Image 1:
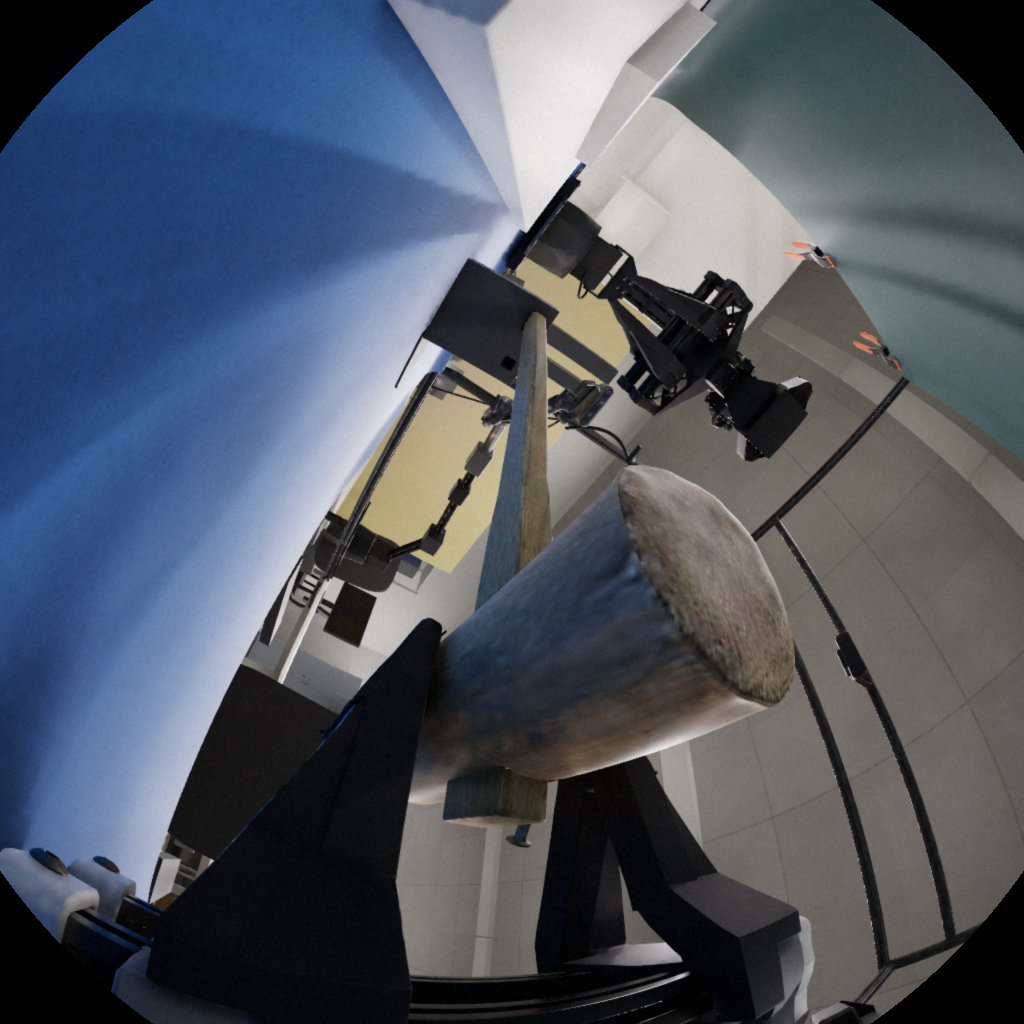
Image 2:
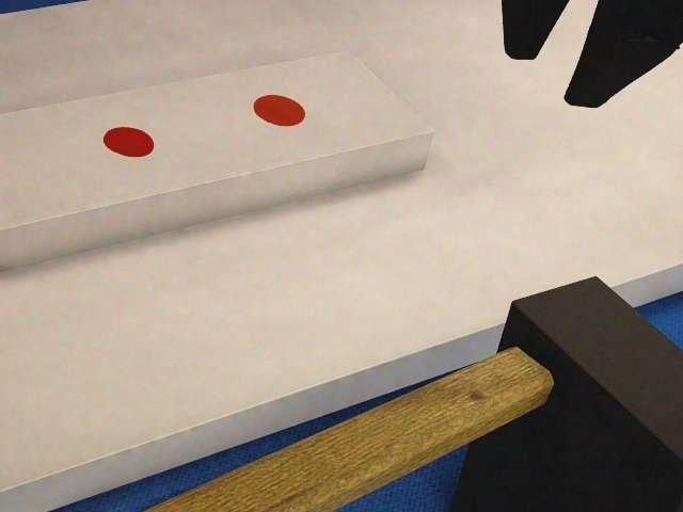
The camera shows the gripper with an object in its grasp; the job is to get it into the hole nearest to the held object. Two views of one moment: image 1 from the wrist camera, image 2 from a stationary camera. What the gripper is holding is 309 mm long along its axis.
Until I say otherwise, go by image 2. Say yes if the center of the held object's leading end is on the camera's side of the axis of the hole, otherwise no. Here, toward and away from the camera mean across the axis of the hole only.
no
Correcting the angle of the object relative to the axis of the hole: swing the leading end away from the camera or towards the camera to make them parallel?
towards
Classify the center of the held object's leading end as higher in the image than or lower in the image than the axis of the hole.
higher
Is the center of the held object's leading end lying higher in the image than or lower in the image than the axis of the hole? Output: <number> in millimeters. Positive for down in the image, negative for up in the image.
-2.6
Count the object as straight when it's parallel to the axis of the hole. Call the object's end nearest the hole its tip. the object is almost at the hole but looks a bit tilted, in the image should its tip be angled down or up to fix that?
its tip should be angled down.
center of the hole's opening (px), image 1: (532, 326)
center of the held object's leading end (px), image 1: (535, 322)
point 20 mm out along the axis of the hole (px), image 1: (533, 330)
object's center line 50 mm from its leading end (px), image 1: (533, 345)
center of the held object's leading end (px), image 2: (528, 375)
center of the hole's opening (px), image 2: (548, 378)
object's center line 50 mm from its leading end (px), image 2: (398, 438)
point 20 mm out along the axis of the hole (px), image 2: (490, 398)
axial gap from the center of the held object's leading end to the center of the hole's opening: 4.0 mm
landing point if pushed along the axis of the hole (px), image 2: (539, 371)
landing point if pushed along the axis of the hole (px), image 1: (534, 322)
